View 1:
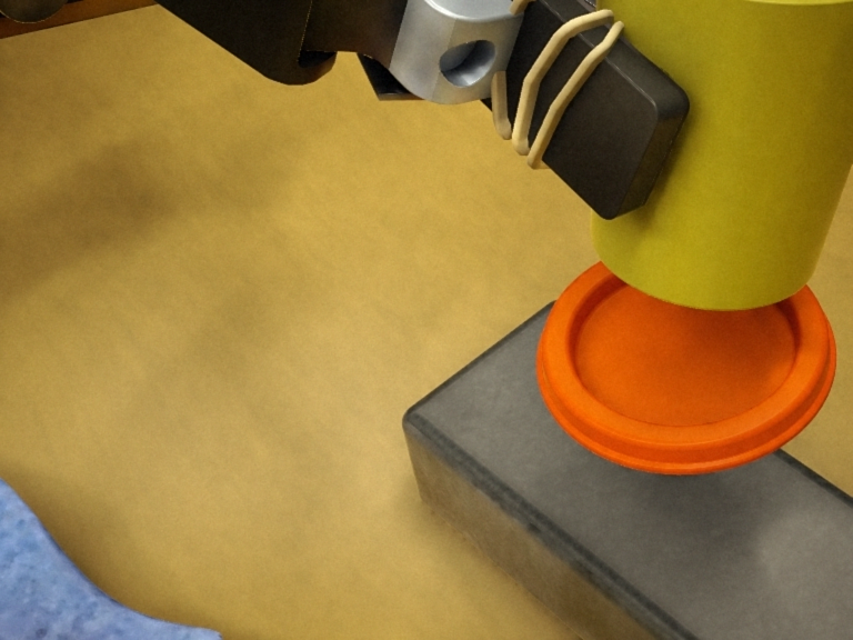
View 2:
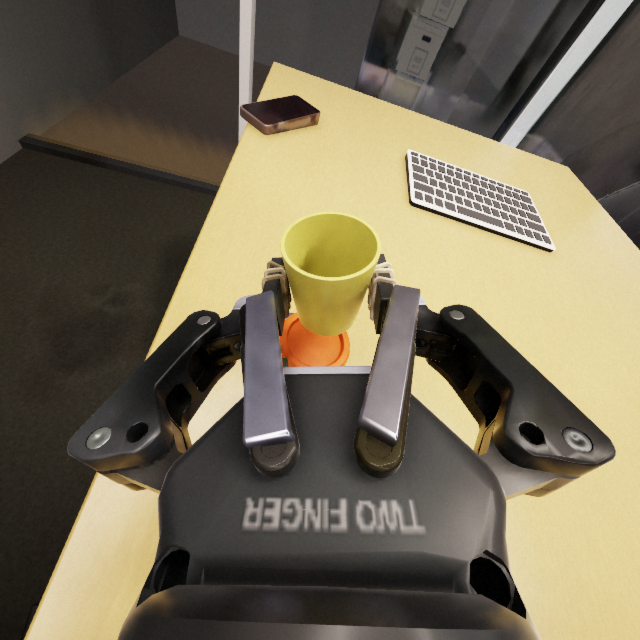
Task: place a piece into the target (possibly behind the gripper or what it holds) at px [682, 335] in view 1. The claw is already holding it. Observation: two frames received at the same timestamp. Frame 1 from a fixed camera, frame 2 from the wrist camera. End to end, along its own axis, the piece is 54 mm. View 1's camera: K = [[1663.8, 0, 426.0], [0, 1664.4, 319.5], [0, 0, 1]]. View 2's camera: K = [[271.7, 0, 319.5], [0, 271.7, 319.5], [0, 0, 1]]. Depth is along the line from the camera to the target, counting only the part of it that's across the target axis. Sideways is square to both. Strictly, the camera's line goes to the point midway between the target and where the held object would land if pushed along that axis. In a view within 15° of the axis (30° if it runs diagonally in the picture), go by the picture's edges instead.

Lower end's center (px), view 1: x=702, y=245
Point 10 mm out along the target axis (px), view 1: x=680, y=295
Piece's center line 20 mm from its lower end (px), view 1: x=722, y=137
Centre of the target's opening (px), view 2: x=316, y=339
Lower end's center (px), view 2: x=327, y=311
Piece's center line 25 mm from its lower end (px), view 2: x=328, y=284
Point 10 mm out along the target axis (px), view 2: x=320, y=332
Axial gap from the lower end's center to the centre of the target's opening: 26.0 mm
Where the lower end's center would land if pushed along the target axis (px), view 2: x=316, y=331
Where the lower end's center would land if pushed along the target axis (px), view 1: x=706, y=353
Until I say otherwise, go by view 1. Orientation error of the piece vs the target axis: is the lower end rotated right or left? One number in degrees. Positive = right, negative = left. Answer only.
-11
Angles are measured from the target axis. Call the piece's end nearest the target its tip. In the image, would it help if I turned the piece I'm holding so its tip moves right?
Yes
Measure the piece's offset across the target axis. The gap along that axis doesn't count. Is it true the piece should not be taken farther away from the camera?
No
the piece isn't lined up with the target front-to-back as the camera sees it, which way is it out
forward, toward the camera
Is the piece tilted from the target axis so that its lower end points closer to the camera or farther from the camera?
Closer
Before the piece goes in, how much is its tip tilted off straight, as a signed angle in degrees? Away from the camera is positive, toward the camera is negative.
-10°
